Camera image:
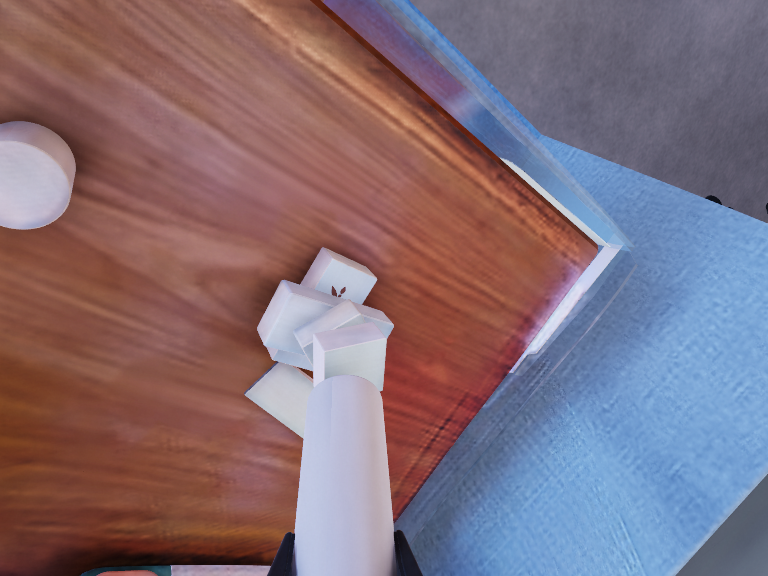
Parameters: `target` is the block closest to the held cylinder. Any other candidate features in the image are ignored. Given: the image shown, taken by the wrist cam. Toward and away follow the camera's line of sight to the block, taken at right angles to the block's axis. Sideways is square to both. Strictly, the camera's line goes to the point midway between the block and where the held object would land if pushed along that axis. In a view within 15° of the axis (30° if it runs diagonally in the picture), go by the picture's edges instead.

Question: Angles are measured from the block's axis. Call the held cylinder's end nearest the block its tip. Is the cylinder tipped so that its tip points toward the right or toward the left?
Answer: Its tip points toward the right.
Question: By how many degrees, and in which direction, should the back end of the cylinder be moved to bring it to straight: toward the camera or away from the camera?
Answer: 8.6°, away from the camera
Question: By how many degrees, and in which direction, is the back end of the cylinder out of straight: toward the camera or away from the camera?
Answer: 8.6°, toward the camera
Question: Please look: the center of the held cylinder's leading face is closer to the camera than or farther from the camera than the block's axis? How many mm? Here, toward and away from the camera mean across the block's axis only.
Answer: closer, 4.9 mm
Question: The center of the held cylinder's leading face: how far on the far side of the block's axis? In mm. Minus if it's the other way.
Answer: -4.9
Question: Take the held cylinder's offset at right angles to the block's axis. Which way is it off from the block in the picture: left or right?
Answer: Left
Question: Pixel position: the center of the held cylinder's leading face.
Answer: [344, 403]
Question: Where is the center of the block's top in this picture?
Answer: [355, 372]
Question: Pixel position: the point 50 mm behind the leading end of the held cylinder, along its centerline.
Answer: [347, 510]
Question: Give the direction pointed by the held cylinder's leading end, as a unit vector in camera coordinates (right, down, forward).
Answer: [-0.08, -0.49, 0.87]
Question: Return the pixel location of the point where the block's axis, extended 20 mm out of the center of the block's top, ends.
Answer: [374, 401]
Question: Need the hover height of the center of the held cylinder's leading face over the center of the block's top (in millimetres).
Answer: 16.7 mm
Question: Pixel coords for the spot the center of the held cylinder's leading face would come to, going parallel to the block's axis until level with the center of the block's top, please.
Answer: [330, 378]
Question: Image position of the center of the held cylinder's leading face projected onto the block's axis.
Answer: [370, 396]
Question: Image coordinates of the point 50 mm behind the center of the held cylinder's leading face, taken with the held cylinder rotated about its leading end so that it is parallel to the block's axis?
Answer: [401, 499]
